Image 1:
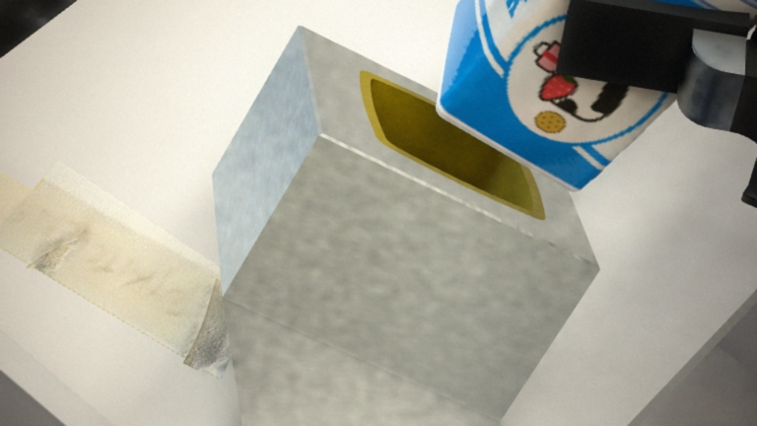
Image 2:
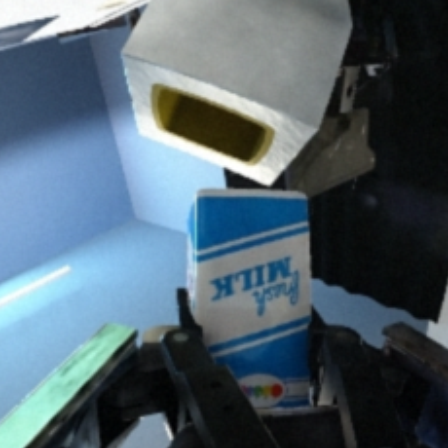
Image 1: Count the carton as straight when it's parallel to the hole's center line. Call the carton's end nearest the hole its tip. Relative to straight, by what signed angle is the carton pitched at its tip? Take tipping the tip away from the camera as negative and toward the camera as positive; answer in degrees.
-21.1°
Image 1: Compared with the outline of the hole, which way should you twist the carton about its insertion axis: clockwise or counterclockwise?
Twist it counterclockwise.
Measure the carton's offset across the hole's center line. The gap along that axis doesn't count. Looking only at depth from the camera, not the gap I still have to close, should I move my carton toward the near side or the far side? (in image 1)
Toward the far side.
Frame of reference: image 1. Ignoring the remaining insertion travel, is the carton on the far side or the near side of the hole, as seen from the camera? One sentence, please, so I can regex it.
It is on the near side.
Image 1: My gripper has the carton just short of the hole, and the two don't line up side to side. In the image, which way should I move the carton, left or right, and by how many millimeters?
Left, 7.1 mm
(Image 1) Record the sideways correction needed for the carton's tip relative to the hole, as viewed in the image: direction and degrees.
Right, 9.9°
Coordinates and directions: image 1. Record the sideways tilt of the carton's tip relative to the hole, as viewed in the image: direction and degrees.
Left, 9.9°
